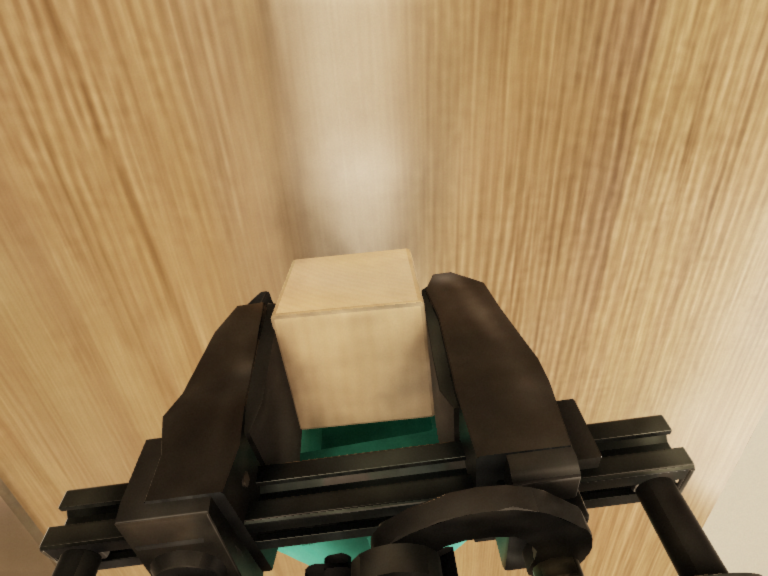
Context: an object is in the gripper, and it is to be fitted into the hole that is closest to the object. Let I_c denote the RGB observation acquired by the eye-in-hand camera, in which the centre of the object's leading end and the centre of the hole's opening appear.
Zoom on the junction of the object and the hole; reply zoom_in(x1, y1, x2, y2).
zoom_in(230, 260, 530, 560)
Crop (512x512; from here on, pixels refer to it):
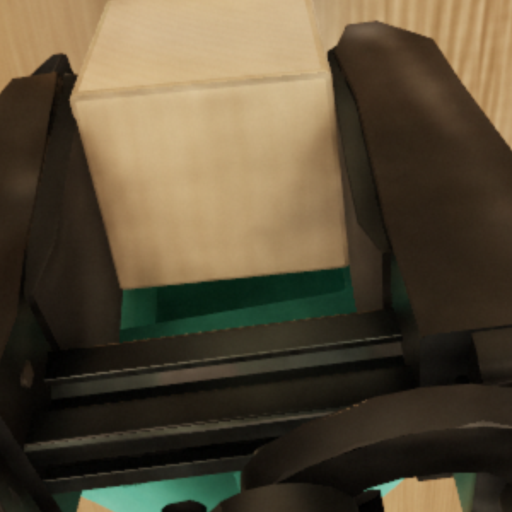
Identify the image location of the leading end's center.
(234, 213)
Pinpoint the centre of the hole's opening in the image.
(227, 230)
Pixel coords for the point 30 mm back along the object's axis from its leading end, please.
(206, 26)
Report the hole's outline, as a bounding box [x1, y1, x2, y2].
[113, 148, 346, 330]
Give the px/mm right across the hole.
6.6
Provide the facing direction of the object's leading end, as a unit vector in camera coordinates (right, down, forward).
[0.11, 0.91, 0.41]
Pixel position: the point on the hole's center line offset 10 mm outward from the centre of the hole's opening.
(213, 180)
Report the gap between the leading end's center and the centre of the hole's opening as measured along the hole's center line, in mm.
4.3 mm
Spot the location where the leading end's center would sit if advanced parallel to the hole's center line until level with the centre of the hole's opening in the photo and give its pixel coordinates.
(240, 234)
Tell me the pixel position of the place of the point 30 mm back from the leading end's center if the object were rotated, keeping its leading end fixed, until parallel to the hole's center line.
(187, 41)
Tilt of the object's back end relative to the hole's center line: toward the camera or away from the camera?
away
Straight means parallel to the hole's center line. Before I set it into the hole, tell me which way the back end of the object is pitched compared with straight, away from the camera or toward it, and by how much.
Away from the camera by 6°
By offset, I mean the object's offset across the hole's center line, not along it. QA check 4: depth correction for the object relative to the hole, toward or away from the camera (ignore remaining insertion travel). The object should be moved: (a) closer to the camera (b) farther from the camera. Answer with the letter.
b
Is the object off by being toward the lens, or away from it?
Toward the lens, 1.7 mm.
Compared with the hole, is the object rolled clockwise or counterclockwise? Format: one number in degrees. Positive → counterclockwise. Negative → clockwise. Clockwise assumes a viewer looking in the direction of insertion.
-1
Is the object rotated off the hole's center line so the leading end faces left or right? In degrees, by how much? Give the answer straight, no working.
left, 6 degrees
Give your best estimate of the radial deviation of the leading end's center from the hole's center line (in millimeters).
2.4 mm
